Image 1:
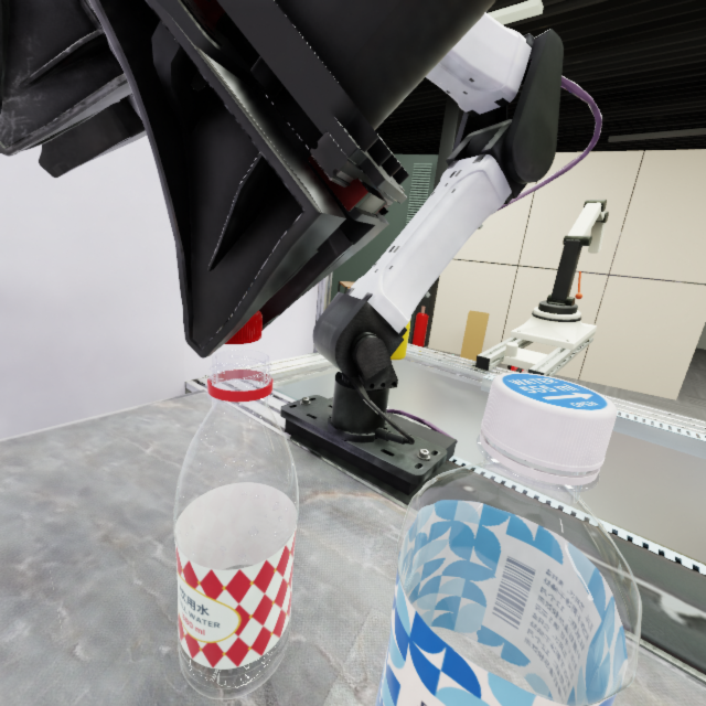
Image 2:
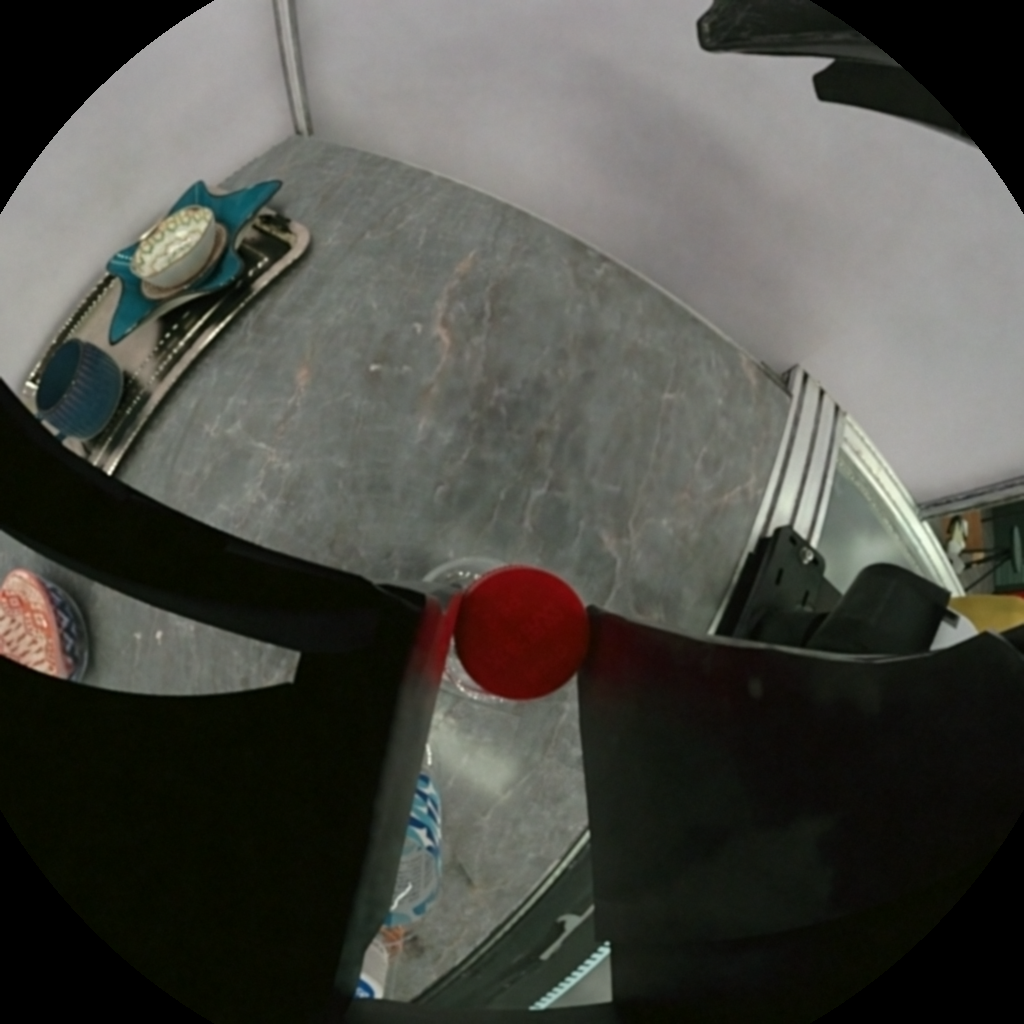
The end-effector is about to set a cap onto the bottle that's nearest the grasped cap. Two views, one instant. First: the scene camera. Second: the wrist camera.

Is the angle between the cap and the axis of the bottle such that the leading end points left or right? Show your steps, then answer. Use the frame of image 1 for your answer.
Leading end at [228, 334]
10 mm back along its center line: [229, 312]
If it were straight, that would be at [228, 312]
The difference has a component of 0.8 px right
At about 2.41 px/mm, that's 0.8 / 2.41 = 0.3 mm
Its rear end leans asin(0.3 / 10) = 2° that way, so its leading end points left
=> Left

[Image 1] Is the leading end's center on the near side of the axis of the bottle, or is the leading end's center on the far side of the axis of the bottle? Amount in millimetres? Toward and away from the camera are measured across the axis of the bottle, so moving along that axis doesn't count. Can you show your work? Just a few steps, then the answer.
Image 1: leading end at [228, 334], bottle at [241, 356]
Image 2: leading end at [517, 628], bottle at [495, 655]
Let g be the gap along the axis, d the offset away from image 1's camera, and s the offset to the right in image 1
s ≈ -5.4 mm
In image 1 it looks 10.0 mm out along the axis: 0.95 g + 0.3 d + 0.01 s = 10.0
In image 2 it looks 7.5 mm across the axis (right is positive): 0.99 d - 0.14 s = 7.5
Solving: g = 8.4 mm, d = 6.8 mm
=> Far side, 6.8 mm

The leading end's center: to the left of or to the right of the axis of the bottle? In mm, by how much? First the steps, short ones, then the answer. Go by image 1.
Leading end at [228, 334], bottle at [241, 356]
Gap along the axis ≈ 8.4 mm
Pushed straight on, it lands at [228, 352]
Its miss has a component of 12.8 px left
Scale that way ≈ 2.36 px/mm
Offset = 12.8 / 2.36 = 5.4 mm
=> Left, 5.4 mm

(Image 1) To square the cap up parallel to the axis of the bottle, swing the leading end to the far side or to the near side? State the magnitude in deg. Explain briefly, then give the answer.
If it were straight, the cap would be seen about 76° from end-on
It's seen about 73° from end-on
Its rear end leans 76 - 73 = 3° to the near side, so its leading end points to the far side
=> Near side, 3°
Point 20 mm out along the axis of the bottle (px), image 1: [242, 311]
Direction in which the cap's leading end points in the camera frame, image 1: [-0.15, 0.94, 0.31]
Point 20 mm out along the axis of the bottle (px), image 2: [507, 673]
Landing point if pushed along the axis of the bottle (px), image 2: [511, 624]

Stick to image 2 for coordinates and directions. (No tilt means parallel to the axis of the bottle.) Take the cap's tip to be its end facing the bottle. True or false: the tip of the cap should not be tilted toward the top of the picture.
True

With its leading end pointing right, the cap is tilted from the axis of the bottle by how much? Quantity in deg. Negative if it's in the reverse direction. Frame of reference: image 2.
+2

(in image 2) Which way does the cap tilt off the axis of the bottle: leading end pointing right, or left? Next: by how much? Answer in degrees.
Right, 2°
